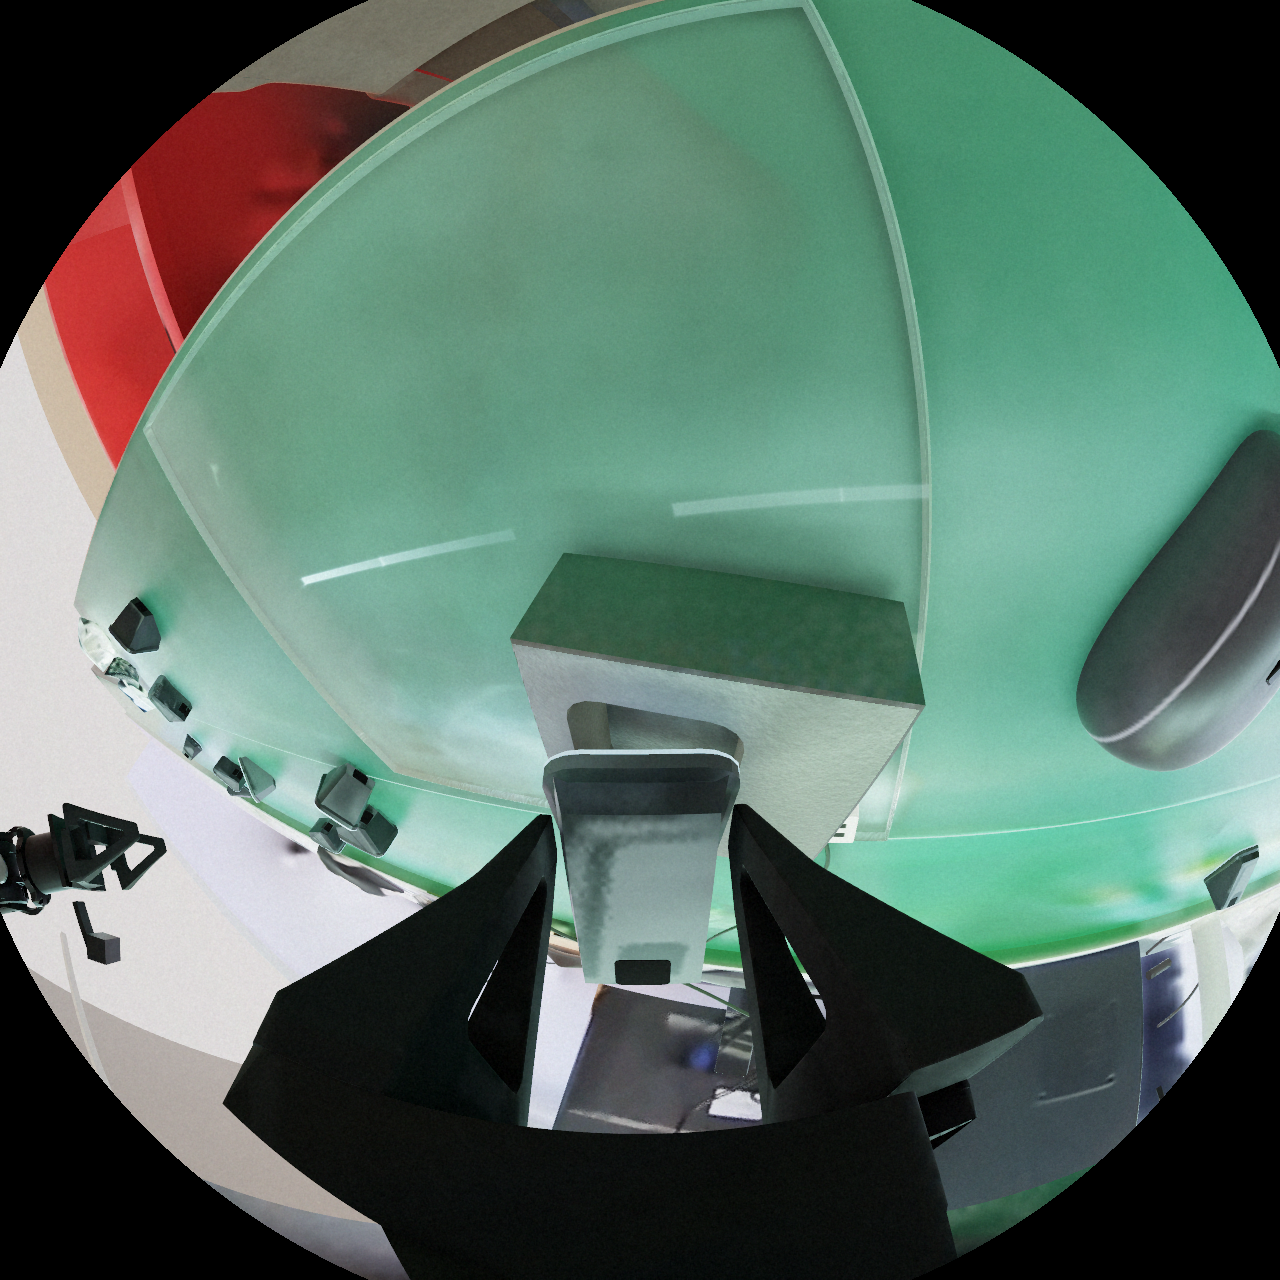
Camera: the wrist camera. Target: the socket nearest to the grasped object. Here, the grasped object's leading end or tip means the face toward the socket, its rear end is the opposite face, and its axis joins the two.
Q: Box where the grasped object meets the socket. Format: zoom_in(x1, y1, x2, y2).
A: zoom_in(410, 590, 910, 1090)
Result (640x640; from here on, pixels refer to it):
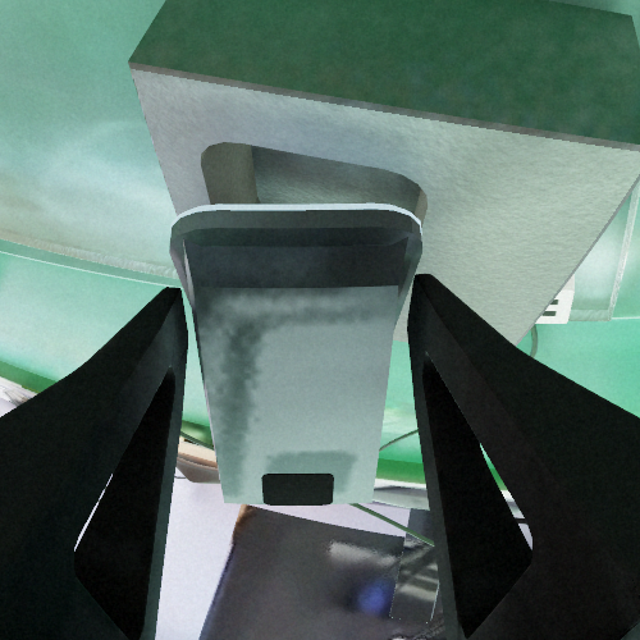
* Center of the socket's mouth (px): (311, 249)
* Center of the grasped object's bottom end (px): (296, 287)
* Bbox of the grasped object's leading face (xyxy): [161, 196, 429, 340]
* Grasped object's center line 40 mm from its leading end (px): (297, 475)
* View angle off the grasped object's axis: 66°
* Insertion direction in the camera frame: [0.24, -0.68, 0.69]
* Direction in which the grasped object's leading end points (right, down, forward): [0.00, -0.71, 0.71]
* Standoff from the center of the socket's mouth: 11 mm
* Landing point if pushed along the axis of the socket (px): (309, 242)
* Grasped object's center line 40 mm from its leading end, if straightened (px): (244, 468)

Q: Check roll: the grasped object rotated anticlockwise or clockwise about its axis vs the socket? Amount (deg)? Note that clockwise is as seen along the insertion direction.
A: Clockwise, 1°

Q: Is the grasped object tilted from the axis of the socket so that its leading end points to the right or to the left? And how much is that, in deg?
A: Left, 14°

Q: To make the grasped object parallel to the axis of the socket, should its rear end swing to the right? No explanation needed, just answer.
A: No

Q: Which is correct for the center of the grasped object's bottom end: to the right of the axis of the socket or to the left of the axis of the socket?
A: Left

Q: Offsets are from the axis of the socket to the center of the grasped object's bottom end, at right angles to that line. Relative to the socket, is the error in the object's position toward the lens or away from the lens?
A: Toward the lens

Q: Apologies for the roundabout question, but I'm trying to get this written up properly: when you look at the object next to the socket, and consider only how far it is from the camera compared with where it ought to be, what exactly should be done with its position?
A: Move it farther from the camera

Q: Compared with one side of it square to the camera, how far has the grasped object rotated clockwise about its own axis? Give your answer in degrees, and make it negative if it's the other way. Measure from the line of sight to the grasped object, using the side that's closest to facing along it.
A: 0

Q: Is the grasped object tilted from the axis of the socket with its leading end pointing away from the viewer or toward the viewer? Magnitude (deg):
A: Away, 2°
